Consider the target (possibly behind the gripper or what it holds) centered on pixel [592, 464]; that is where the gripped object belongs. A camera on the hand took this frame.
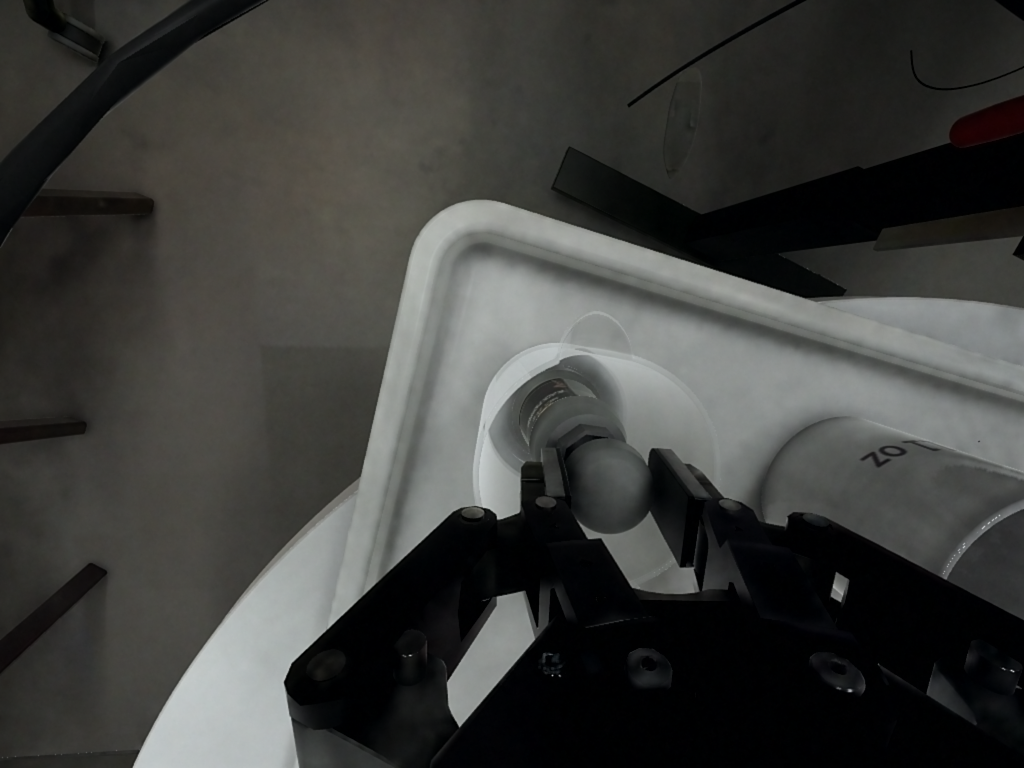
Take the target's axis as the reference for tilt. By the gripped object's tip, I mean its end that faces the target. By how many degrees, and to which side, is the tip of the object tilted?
5° to the right
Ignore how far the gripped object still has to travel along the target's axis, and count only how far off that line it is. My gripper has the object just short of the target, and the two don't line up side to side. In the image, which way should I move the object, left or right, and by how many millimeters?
Left, 3.3 mm
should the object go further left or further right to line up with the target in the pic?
further left
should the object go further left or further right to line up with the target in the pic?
further left
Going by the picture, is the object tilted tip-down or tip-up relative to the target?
tip-down
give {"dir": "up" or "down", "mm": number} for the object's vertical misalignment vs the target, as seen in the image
{"dir": "down", "mm": 5.1}
